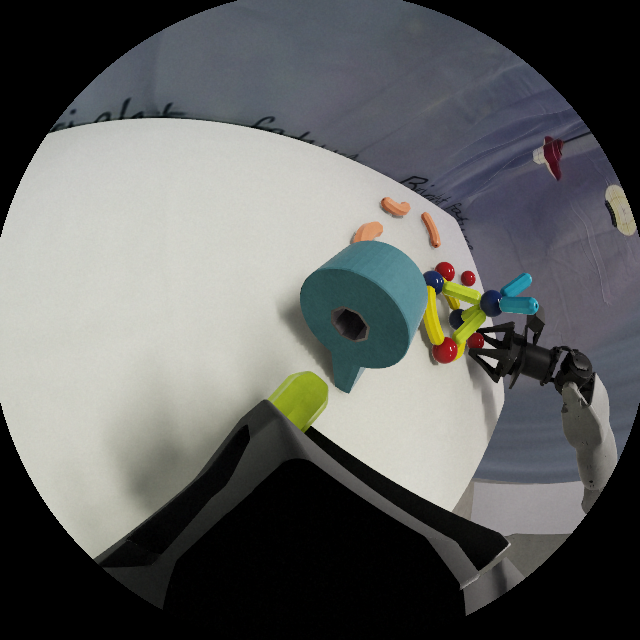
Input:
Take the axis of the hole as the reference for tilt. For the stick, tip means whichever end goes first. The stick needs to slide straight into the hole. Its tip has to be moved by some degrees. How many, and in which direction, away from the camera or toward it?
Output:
15 degrees, away from the camera.
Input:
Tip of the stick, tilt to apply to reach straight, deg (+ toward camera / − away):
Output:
-15°
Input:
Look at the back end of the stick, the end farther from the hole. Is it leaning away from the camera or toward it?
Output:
Away
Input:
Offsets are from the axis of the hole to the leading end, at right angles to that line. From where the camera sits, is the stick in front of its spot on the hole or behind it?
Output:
in front
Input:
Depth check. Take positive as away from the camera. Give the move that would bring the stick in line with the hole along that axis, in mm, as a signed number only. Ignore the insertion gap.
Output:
+7.7
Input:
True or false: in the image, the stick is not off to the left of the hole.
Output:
True
